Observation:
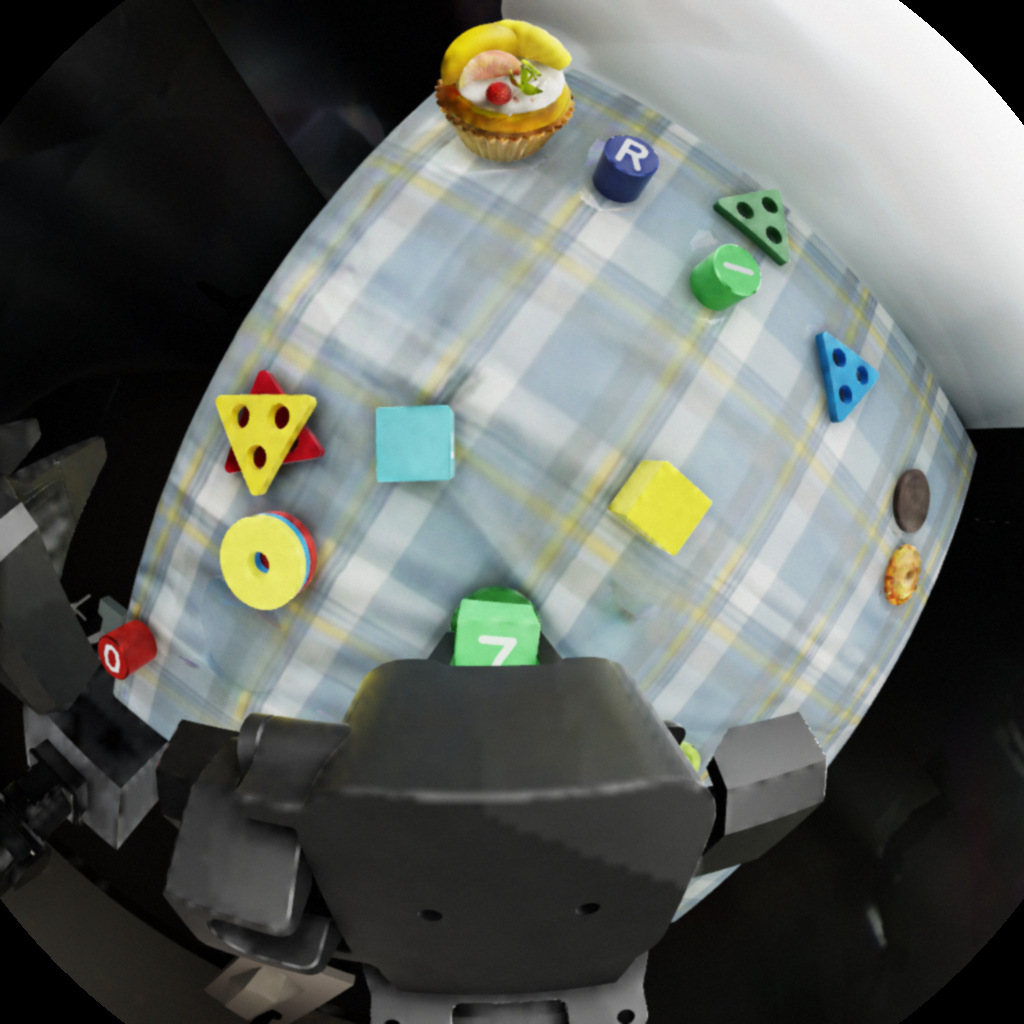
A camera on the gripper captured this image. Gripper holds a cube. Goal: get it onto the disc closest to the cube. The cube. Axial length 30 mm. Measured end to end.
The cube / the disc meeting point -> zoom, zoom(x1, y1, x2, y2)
zoom(360, 520, 550, 710)
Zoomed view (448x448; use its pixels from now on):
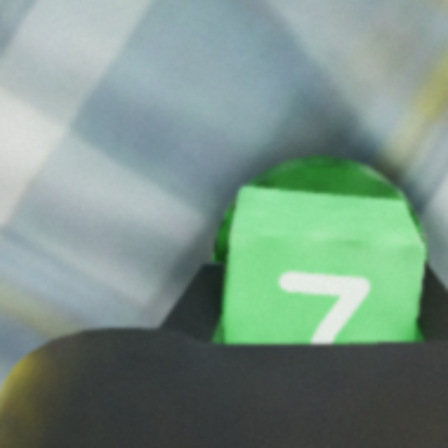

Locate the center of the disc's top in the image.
(321, 269)

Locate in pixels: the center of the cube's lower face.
(315, 271)

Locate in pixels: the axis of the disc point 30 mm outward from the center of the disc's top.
(326, 334)

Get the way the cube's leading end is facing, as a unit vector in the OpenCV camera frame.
[-0.06, -0.04, 1.00]

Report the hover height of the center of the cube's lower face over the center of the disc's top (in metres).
0.020

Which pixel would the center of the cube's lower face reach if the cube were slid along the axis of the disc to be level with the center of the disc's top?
(312, 232)

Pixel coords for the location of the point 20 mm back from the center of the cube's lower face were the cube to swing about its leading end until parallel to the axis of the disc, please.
(318, 317)

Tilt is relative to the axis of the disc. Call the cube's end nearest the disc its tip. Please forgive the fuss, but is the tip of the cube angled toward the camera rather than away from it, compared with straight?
No

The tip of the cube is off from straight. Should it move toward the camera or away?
toward

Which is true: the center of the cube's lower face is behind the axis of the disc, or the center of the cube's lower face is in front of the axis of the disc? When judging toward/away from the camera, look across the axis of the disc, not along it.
In front

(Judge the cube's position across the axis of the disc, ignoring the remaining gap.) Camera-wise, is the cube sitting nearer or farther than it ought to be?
nearer

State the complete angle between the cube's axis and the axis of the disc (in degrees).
5
